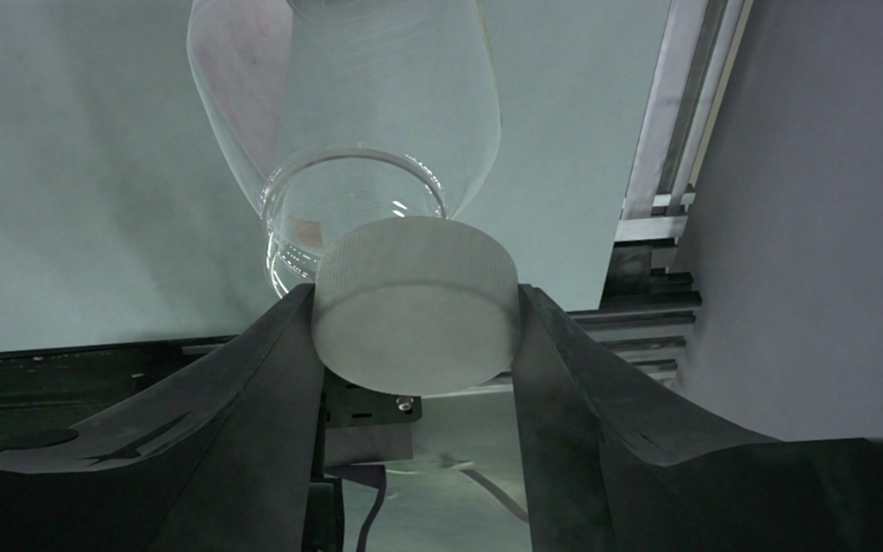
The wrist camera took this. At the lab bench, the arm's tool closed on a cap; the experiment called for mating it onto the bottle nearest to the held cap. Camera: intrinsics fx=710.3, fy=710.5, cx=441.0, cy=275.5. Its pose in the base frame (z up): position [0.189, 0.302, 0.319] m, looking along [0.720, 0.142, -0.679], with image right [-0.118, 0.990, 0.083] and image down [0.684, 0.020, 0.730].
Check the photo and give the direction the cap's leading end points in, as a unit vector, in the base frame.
[-0.09, 0.07, -0.99]
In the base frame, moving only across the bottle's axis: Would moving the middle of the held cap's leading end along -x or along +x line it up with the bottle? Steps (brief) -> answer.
Move right ≈ -13.3 mm, along [-0.09, 1.00, 0.00]
Move to the far side ≈ 1.9 mm, along [1.00, 0.09, 0.00]
x: -13.3 × -0.09 + 1.9 × 1.0 = 3.1 mm
So: +x
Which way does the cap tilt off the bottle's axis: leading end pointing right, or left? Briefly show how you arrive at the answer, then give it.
Leading end at (417, 284)
10 mm back along its center line: (416, 322)
If it were straight, that would be at (420, 320)
The difference has a component of 3.8 px left
At about 4.88 px/mm, that's 3.8 / 4.88 = 0.8 mm
Its back end leans asin(0.8 / 10) = 5° that way, so its leading end points right
So: right
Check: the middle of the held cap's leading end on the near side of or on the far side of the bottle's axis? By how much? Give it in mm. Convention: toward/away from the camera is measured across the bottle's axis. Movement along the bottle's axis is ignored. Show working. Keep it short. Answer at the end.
Leading end at (417, 284), bottle at (355, 276)
Gap along the axis ≈ 4.8 mm
Pushed straight on, it lands at (416, 267)
Its miss has a component of 6.1 px to the near side
Scale that way ≈ 3.14 px/mm
Offset = 6.1 / 3.14 = 1.9 mm
So: near side, 1.9 mm
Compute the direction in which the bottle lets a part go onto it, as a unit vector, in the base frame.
[0.00, 0.00, -1.00]
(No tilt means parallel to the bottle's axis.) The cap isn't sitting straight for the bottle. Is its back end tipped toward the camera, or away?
Away
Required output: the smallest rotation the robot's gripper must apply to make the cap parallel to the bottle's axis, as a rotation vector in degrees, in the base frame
[-4, -5, 0]
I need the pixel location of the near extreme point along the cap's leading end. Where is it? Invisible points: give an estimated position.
(418, 214)
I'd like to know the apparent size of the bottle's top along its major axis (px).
170 px
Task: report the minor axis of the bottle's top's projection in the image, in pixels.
115 px
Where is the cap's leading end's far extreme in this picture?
(417, 339)
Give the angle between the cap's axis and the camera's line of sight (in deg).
52°
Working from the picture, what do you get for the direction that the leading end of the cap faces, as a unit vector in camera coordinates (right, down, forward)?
[0.00, -0.78, 0.62]
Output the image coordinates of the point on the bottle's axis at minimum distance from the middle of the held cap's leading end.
(355, 292)
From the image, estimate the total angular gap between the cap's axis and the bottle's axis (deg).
6°
